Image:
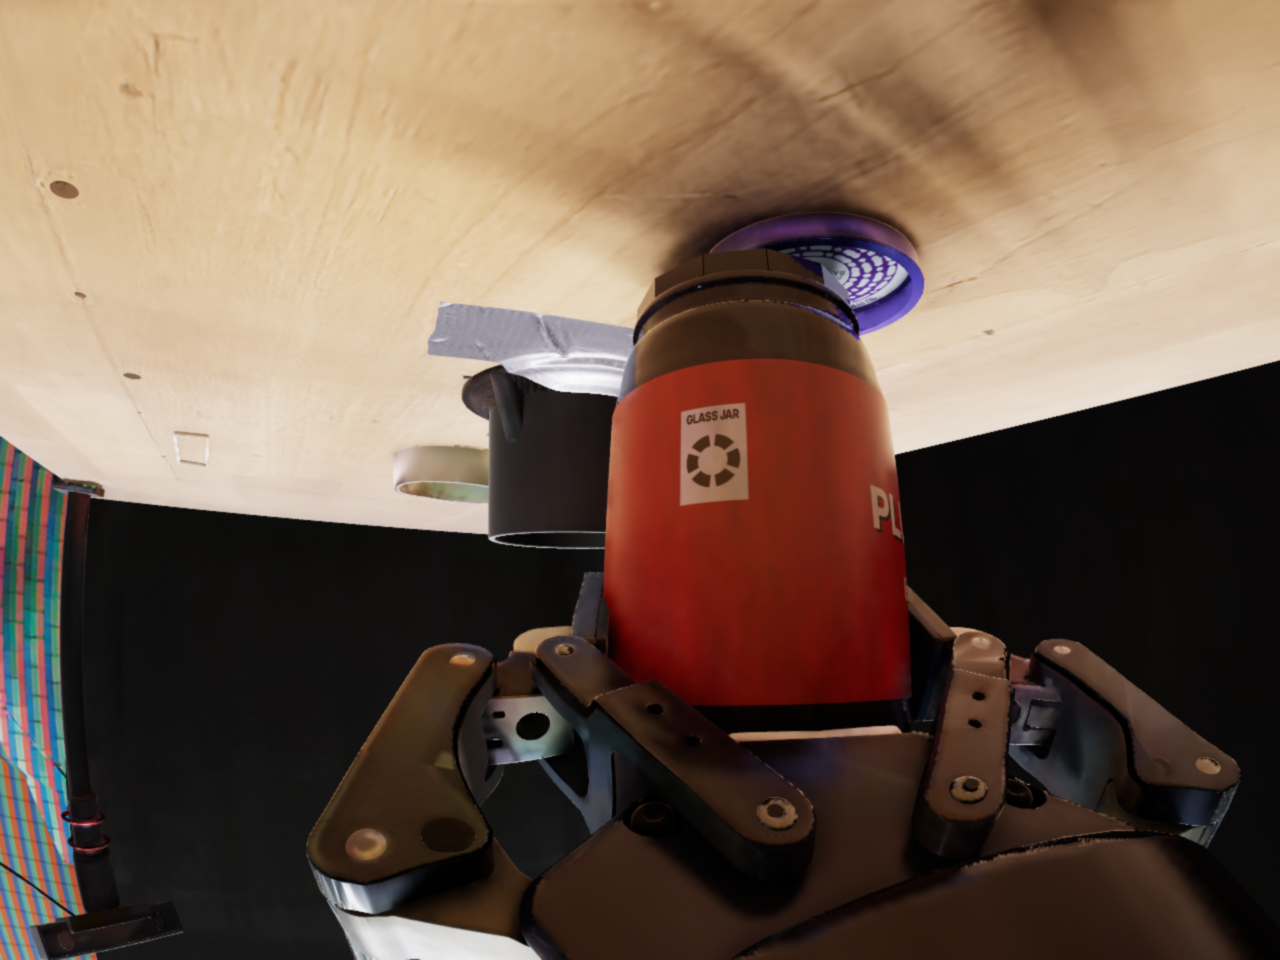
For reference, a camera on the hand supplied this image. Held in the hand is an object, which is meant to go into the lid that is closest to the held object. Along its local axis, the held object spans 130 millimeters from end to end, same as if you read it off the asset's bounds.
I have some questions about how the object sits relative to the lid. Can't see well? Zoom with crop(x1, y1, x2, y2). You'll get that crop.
crop(280, 70, 1070, 860)
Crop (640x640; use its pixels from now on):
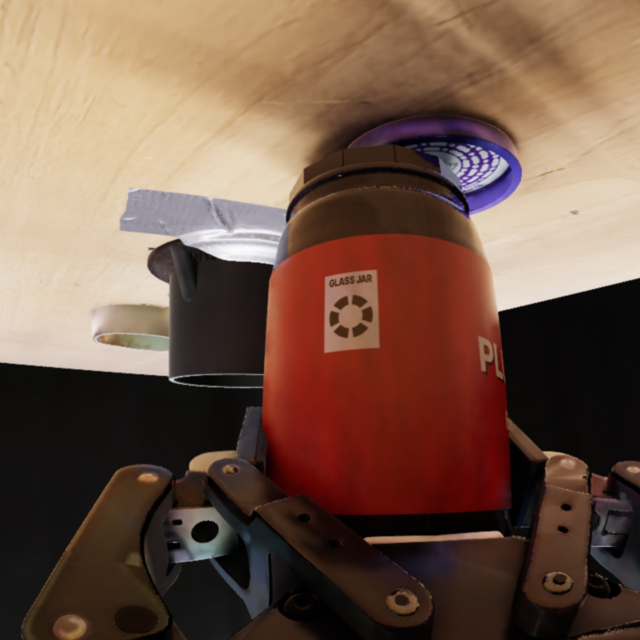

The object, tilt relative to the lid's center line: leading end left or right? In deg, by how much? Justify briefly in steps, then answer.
Leading end at (376, 196)
50 mm back along its center line: (382, 333)
If it were straight, that would be at (384, 338)
The difference has a component of 0.0 px left
At about 3.16 px/mm, that's 0.0 / 3.16 = 0.0 mm
Its back end leans asin(0.0 / 50) = 0° that way
Answer: 0 deg

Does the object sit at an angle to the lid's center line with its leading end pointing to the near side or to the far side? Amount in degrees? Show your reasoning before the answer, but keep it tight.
If it were straight, the object would be seen about 65° from end-on
It's seen about 56° from end-on
Its back end leans 65 - 56 = 9° to the near side, so its leading end points to the far side
Answer: Far side, 9 deg

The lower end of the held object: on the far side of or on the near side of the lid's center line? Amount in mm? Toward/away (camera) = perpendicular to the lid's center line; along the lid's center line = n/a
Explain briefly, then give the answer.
Leading end at (376, 196), lid at (430, 184)
Gap along the axis ≈ 6.0 mm
Pushed straight in, it lands at (375, 181)
Its miss has a component of 7.7 px to the near side
Scale that way ≈ 1.26 px/mm
Offset = 7.7 / 1.26 = 6.1 mm
Answer: Near side, 6.1 mm

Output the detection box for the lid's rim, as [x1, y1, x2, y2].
[349, 142, 511, 217]

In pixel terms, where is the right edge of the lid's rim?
(512, 180)

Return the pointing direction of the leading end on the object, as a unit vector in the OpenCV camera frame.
[0.03, -0.95, 0.33]
